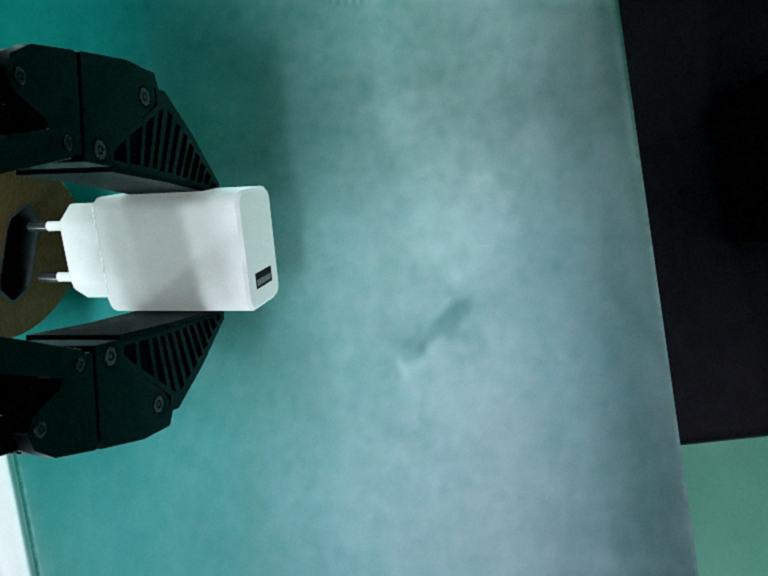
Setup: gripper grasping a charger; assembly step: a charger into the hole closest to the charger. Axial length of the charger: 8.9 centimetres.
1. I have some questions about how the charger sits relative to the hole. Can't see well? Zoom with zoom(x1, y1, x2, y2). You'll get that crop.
zoom(0, 90, 450, 540)
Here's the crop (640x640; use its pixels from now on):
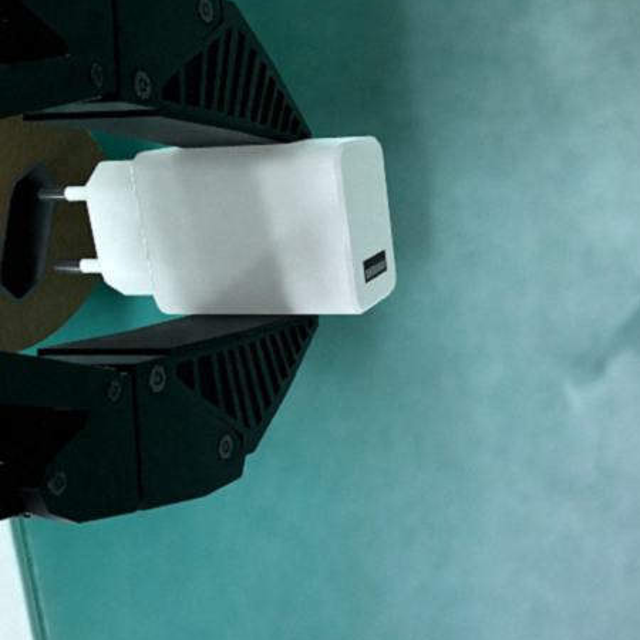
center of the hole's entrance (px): (28, 233)
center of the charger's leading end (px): (47, 230)
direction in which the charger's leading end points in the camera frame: [-0.98, 0.01, 0.22]
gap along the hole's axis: 5.4 mm
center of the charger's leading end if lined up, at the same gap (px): (46, 238)
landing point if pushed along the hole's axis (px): (29, 226)
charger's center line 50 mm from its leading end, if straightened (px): (223, 275)
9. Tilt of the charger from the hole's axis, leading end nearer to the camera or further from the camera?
further
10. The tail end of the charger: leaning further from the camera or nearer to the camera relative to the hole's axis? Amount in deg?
nearer, 5.3°
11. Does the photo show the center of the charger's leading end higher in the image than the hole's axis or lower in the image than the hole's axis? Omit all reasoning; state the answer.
higher
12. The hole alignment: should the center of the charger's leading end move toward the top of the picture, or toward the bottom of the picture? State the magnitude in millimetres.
down, 1.9 mm
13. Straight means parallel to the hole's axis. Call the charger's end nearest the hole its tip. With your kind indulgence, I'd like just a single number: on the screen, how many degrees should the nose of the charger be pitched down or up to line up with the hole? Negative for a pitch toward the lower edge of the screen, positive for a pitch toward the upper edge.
+13.0°
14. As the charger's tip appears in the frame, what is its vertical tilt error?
Tip tilted down
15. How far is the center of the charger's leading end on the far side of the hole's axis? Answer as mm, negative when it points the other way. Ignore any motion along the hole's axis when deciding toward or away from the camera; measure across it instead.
-0.4
